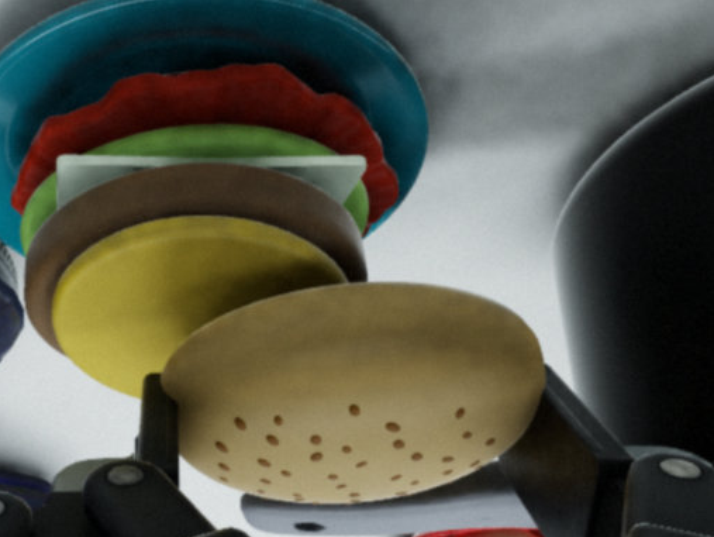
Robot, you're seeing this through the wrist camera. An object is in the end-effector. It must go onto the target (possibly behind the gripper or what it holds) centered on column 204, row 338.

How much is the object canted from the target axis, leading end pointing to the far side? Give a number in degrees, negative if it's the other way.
0
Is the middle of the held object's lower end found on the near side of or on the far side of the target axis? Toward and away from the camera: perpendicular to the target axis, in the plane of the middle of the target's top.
Near side
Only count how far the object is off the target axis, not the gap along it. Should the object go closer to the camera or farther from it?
Farther
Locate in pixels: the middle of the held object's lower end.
[342, 373]
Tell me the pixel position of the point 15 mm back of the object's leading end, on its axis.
[351, 450]
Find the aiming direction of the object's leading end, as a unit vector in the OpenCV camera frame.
[-0.02, -0.90, 0.44]
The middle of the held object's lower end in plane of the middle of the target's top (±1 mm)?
No
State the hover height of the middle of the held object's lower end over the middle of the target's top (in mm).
13
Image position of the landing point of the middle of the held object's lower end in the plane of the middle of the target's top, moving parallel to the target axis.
[334, 312]
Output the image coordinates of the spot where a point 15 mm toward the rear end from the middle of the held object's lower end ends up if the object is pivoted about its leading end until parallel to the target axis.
[352, 450]
